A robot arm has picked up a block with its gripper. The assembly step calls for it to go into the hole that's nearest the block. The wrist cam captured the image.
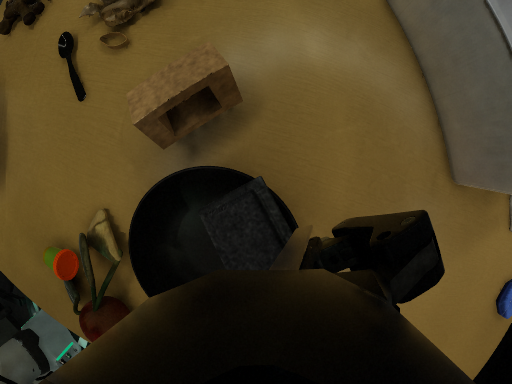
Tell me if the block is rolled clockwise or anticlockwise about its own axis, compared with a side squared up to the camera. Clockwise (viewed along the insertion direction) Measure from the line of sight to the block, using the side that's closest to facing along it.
anticlockwise
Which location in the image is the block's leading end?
(232, 195)
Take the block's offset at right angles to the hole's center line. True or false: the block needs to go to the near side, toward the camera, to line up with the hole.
True
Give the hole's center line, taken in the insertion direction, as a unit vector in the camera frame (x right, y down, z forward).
[-0.47, -0.82, 0.32]
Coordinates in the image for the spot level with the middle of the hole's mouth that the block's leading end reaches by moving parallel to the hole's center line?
(192, 116)
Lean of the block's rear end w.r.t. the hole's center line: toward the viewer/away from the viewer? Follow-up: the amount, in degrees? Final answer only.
away, 6.8°
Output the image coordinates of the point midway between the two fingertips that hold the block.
(270, 263)
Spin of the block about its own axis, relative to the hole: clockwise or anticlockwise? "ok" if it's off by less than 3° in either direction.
ok
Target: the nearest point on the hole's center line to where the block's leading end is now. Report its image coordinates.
(231, 193)
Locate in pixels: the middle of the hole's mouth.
(190, 112)
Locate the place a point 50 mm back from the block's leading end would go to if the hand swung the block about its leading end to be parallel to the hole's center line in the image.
(265, 257)
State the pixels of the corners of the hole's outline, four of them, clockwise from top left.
(156, 118), (209, 84), (222, 107), (175, 136)
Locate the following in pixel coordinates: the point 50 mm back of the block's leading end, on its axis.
(264, 257)
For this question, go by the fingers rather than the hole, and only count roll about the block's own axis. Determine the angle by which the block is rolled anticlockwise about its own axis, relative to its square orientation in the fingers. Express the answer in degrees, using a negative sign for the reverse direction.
-1.5
